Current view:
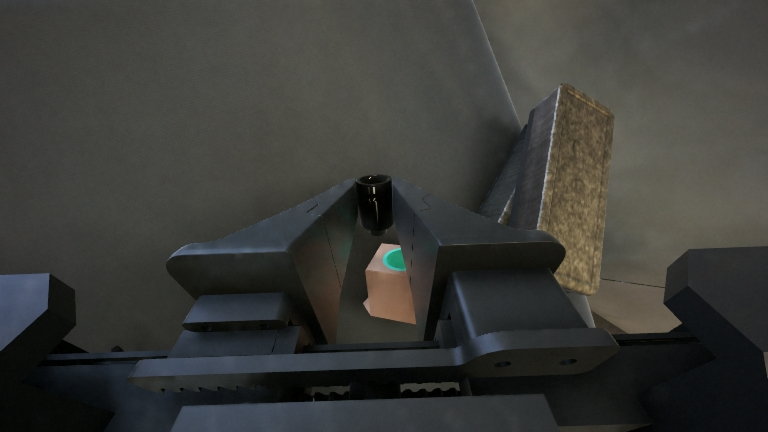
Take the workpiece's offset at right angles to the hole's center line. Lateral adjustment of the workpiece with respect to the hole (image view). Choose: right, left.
Right
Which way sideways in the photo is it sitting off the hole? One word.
left
